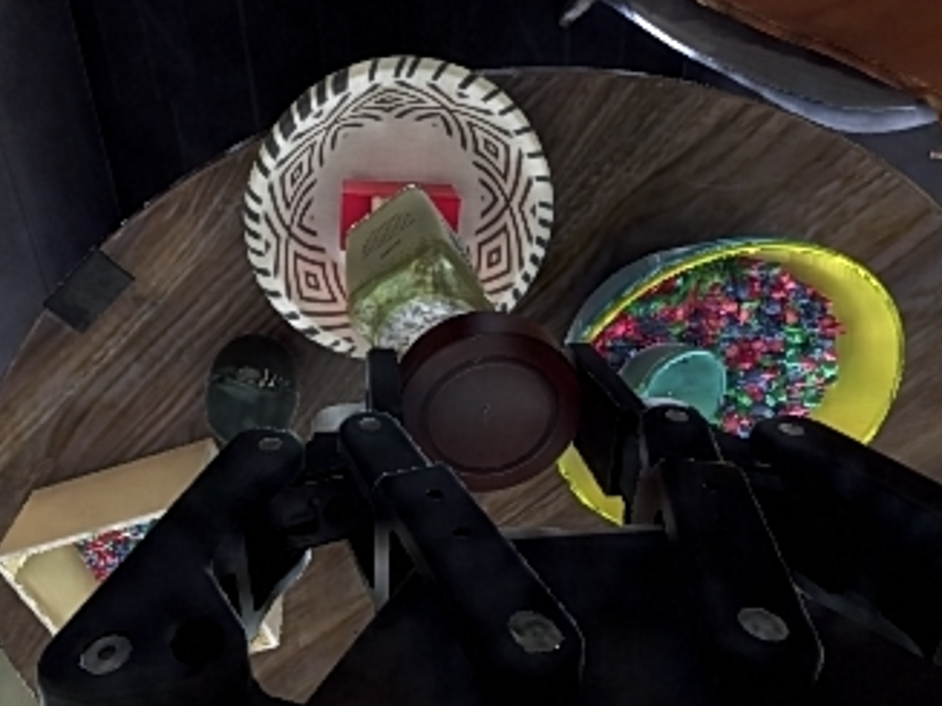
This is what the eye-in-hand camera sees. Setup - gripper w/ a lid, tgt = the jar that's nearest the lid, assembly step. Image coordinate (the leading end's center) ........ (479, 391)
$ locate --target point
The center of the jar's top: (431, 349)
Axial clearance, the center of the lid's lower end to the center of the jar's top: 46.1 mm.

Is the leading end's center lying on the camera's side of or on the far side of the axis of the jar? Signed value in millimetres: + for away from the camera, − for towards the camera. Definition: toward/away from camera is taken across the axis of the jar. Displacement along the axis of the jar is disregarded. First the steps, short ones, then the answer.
Leading end at (479, 391), jar at (431, 349)
Gap along the axis ≈ 46.1 mm
Pushed straight on, it lands at (452, 313)
Its miss has a component of 28.9 px towards the camera
Scale that way ≈ 2.78 px/mm
Offset = 28.9 / 2.78 = 10.4 mm
Answer: -10.4
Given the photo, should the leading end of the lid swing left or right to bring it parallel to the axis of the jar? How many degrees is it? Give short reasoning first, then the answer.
Leading end at (479, 391)
10 mm back along its center line: (487, 413)
If it were straight, that would be at (487, 413)
The difference has a component of 0.0 px left
At about 4.24 px/mm, that's 0.0 / 4.24 = 0.0 mm
Its tail end leans asin(0.0 / 10) = 0° that way
Answer: 0°
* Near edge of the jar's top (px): (415, 297)
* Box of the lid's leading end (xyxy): [391, 309, 567, 463]
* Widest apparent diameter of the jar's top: 119 px
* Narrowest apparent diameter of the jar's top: 103 px
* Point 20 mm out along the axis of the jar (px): (440, 381)
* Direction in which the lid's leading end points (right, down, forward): [-0.03, -0.47, 0.88]
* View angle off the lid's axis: 34°
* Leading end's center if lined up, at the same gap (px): (453, 433)
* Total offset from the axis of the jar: 14.0 mm
